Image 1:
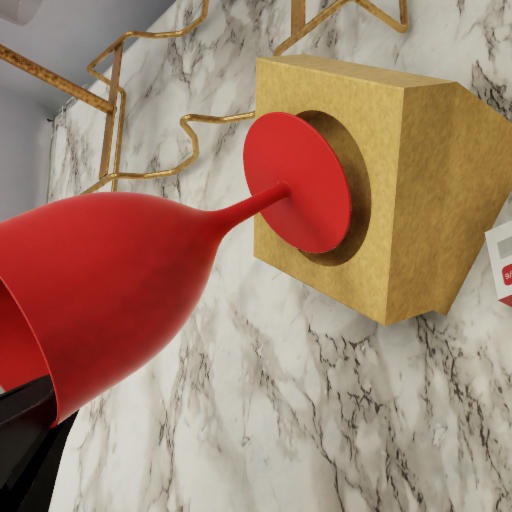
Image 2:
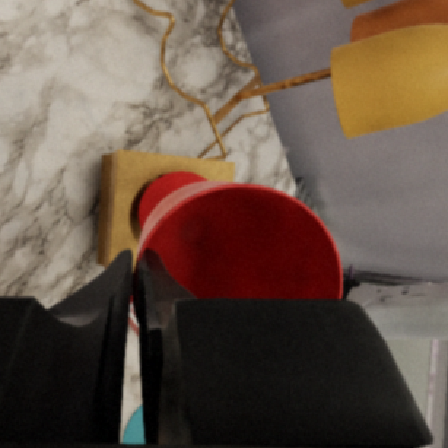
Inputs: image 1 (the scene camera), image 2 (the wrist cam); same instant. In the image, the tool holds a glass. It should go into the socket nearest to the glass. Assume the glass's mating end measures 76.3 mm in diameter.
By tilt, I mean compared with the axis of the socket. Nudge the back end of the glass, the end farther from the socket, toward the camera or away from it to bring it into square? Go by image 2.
Away from it

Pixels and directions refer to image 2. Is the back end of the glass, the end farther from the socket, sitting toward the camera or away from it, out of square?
Toward the camera

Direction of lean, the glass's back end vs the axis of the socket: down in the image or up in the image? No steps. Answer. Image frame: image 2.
Down

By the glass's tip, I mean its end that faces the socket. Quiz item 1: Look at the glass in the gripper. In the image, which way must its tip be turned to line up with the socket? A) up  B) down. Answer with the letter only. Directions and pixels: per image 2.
B

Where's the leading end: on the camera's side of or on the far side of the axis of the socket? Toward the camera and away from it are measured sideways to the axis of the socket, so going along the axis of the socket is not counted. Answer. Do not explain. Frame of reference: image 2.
Far side

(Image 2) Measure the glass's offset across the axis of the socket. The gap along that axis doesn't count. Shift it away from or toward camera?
Toward
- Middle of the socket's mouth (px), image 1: (317, 189)
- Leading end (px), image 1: (295, 183)
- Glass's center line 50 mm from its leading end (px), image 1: (221, 221)
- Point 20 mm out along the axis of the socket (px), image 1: (286, 195)
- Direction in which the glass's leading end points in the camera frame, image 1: [0.73, -0.41, 0.55]
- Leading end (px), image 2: (180, 213)
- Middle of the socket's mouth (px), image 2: (172, 216)
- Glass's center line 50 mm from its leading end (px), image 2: (190, 225)
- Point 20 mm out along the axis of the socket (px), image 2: (179, 218)
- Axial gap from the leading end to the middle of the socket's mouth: 11 mm
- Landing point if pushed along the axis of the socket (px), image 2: (176, 212)
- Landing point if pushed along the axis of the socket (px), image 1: (312, 180)
